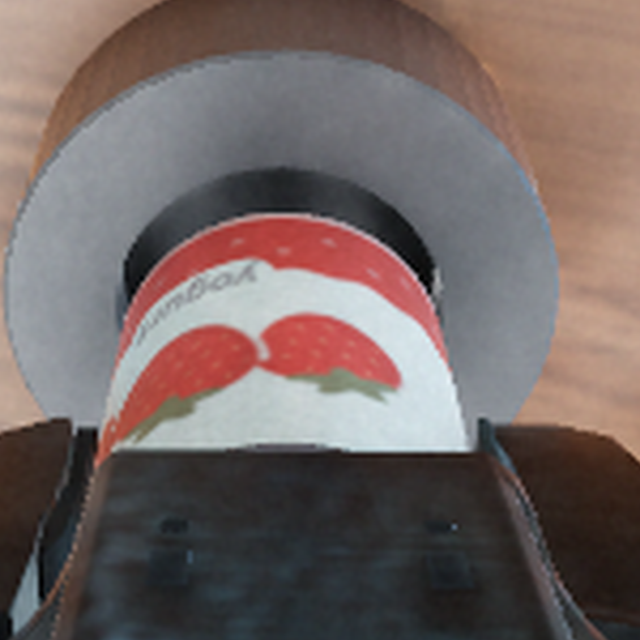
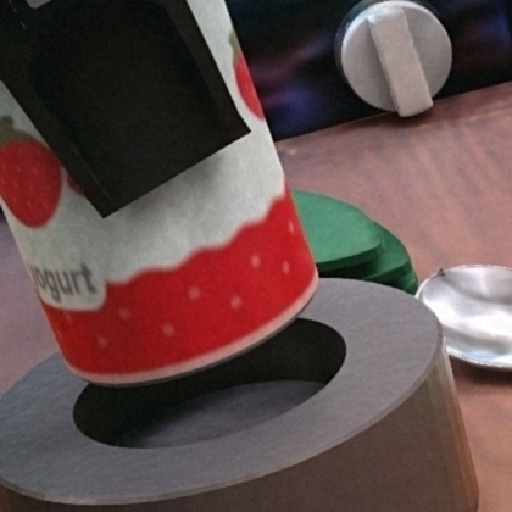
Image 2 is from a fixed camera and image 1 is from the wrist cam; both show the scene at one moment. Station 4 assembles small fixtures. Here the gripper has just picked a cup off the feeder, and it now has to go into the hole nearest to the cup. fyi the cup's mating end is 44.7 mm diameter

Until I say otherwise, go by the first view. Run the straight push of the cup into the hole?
No. Swing the cup's rear end 5 deg further from the camera, pivoting on its leading end. Then guide it straight in.
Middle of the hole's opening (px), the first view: (277, 316)
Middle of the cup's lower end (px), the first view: (280, 358)
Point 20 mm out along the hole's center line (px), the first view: (277, 394)
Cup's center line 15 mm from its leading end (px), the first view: (281, 413)
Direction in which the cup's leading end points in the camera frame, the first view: [0.03, -0.49, 0.87]
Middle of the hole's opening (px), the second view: (209, 378)
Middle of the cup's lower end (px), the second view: (194, 320)
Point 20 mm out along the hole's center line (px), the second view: (180, 272)
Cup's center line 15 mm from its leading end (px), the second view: (164, 241)
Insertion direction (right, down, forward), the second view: [0.20, 0.91, 0.37]
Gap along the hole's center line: 11.0 mm
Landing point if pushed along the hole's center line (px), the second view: (209, 378)
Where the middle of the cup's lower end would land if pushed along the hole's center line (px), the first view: (280, 317)
